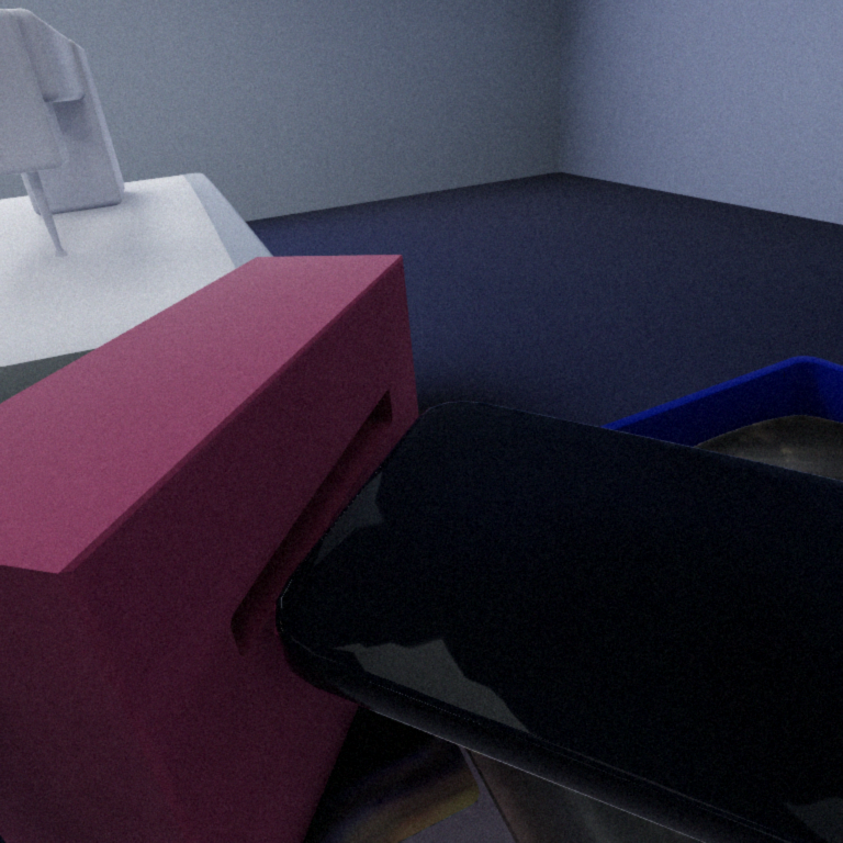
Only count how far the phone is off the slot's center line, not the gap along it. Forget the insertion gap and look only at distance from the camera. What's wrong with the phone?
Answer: Too close to the camera.
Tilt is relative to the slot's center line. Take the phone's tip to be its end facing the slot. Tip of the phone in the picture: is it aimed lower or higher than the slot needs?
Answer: higher
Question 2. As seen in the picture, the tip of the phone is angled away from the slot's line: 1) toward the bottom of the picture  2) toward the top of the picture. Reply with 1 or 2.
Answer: 2
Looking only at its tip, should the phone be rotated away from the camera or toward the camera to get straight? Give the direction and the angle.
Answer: Toward the camera, 2°
